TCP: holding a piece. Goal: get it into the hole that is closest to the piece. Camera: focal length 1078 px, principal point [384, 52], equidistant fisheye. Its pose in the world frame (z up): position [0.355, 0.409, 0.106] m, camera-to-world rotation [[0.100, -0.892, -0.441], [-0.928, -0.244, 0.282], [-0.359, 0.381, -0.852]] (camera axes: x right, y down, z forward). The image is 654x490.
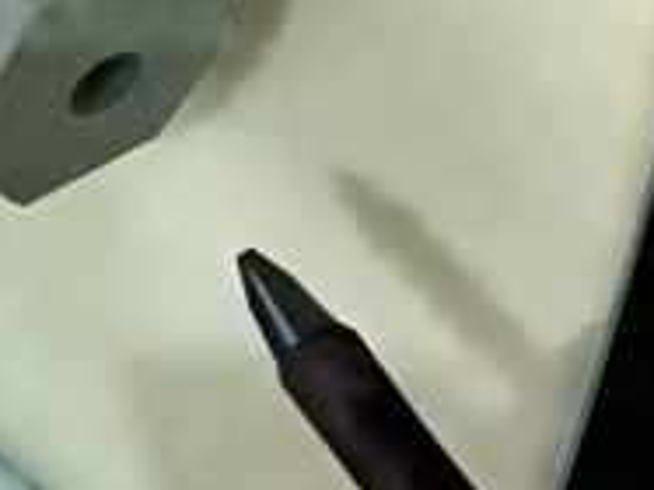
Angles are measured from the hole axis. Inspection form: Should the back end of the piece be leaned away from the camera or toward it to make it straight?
The back end should be leaned 4.4° away from the camera.
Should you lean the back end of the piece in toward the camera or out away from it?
away
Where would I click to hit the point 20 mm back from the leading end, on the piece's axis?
[336, 383]
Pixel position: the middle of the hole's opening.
[106, 84]
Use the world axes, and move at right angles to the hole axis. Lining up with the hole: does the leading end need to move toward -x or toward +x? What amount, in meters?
0.0001 m +x
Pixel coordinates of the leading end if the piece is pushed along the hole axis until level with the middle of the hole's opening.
[105, 85]
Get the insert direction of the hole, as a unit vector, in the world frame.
[0.40, 0.87, -0.30]
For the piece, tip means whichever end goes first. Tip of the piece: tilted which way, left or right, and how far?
5.4° to the right
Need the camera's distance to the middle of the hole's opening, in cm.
14.6 cm
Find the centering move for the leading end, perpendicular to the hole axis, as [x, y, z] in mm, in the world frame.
[0.1, 0.0, 0.0]
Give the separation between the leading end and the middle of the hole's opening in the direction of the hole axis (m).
0.0302
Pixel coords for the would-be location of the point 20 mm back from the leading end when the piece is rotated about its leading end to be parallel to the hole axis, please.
[350, 375]
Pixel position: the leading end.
[244, 254]
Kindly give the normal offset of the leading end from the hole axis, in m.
0.0001
